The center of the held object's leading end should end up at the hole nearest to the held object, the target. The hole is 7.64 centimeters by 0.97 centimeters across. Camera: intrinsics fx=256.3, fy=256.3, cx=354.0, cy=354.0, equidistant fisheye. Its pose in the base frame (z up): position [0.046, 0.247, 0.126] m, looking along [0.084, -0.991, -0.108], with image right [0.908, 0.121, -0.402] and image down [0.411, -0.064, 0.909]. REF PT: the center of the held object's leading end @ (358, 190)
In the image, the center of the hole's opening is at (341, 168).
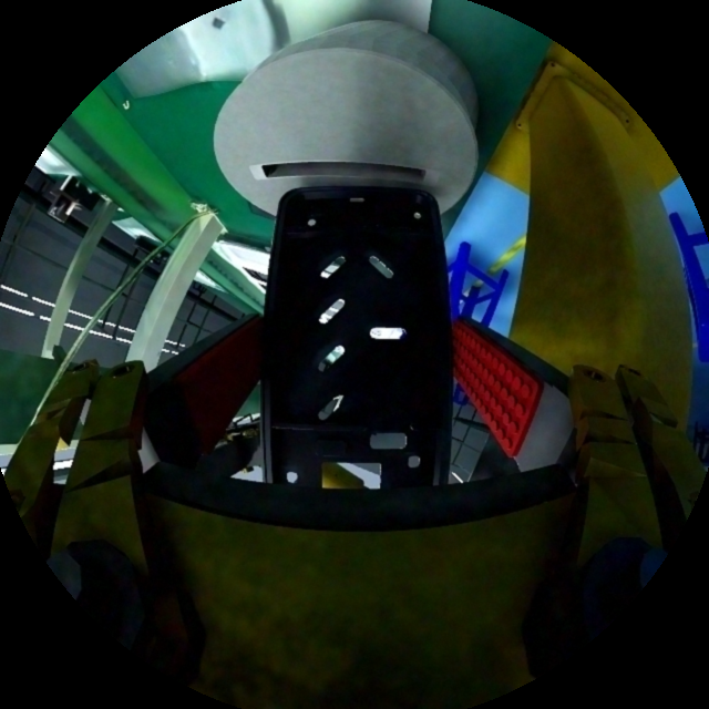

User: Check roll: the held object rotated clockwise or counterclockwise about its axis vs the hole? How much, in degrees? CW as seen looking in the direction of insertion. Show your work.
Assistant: Across its leading end, its midline runs from (290, 192) to (426, 194)
Matched to the hole, that would run from (290, 193) to (427, 194)
So it's rolled about 1° clockwise
=> 1° clockwise

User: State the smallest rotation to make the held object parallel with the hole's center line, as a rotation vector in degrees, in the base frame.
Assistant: [2, -5, -1]

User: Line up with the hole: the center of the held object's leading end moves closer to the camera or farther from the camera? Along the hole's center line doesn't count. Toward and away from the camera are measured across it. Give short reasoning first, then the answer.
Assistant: Leading end at (358, 190), hole at (341, 168)
Gap along the axis ≈ 4.9 mm
Pushed straight in, it lands at (359, 183)
Its miss has a component of 11.8 px farther from the camera
Scale that way ≈ 1.36 px/mm
Offset = 11.8 / 1.36 = 8.7 mm
=> closer

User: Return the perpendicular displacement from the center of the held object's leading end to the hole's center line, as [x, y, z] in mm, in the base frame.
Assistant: [-9.1, 8.6, 3.0]

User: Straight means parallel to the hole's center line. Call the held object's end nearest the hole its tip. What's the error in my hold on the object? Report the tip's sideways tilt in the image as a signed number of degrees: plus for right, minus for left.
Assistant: -5°

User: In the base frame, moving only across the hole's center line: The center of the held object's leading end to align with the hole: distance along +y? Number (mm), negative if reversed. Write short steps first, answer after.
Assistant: Move right ≈ -9.5 mm, along [0.95, 0.01, -0.31]
Move farther from the camera ≈ -8.7 mm, along [0.01, -1.00, 0.00]
y: -9.5 × 0.01 + -8.7 × -1.0 = 8.6 mm
=> +8.6

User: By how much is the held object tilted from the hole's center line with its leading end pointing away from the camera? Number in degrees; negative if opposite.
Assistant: +2

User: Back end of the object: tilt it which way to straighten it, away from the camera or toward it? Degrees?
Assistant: Away from the camera, 2°

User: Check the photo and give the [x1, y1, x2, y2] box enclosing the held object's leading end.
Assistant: [288, 187, 428, 199]

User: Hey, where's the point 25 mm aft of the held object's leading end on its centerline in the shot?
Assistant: (358, 231)

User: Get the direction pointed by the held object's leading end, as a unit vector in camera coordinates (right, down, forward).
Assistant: [0.01, -1.00, 0.10]

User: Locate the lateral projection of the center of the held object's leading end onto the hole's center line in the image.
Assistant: (340, 175)

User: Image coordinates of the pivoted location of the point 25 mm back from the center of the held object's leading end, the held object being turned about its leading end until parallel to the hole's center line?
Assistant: (353, 231)
